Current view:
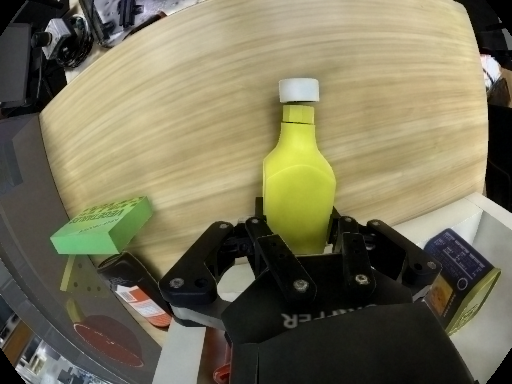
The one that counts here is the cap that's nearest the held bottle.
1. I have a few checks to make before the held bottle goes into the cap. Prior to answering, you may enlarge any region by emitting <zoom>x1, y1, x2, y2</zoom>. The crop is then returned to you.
<zoom>200, 60, 350, 210</zoom>
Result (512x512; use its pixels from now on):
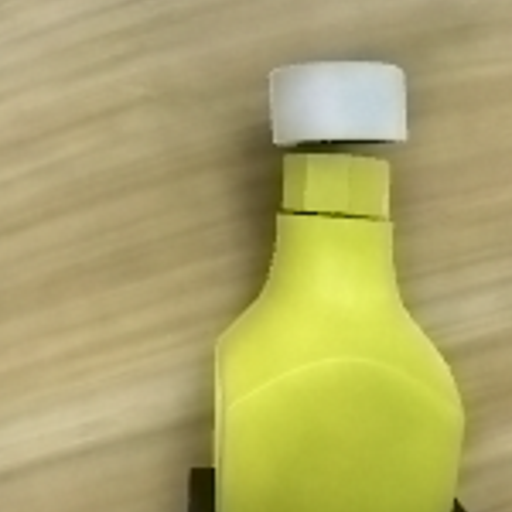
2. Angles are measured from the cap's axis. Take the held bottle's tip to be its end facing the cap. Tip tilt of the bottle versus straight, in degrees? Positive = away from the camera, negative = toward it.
+4°
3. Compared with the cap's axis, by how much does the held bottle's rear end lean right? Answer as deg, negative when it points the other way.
-5
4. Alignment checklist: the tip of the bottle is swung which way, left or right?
right
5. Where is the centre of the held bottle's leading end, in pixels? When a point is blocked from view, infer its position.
(338, 158)
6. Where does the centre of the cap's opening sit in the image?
(340, 141)
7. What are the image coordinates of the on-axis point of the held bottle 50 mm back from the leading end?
(325, 396)
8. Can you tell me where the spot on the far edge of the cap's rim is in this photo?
(340, 143)
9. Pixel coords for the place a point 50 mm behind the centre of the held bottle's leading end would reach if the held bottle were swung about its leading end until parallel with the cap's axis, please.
(345, 392)
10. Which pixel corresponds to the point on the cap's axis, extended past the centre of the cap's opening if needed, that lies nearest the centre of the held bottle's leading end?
(341, 158)
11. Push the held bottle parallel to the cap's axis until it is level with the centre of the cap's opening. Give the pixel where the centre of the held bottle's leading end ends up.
(337, 142)
